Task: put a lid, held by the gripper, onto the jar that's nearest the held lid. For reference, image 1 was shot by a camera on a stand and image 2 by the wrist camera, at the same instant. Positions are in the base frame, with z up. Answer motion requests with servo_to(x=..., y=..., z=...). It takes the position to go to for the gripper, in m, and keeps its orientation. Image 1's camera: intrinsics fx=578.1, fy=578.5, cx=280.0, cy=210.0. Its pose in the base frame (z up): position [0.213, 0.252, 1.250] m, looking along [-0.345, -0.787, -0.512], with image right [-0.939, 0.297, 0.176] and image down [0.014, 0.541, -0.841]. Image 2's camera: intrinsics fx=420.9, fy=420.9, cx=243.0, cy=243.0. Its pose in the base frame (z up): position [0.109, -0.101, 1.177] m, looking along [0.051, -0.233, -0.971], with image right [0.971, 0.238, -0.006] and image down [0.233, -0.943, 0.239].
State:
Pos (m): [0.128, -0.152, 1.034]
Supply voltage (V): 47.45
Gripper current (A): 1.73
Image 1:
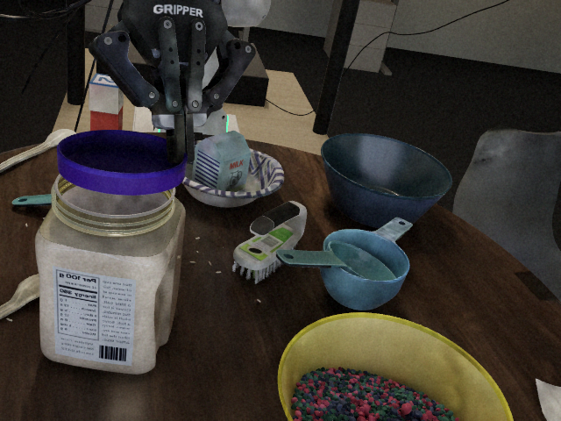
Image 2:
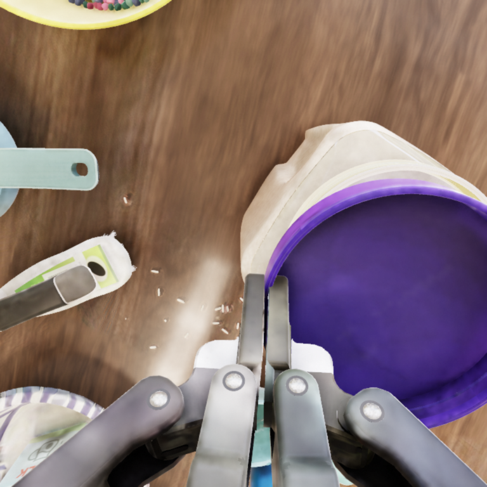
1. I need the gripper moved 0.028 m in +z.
servo_to(x=0.128, y=-0.152, z=1.062)
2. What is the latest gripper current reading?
1.73 A
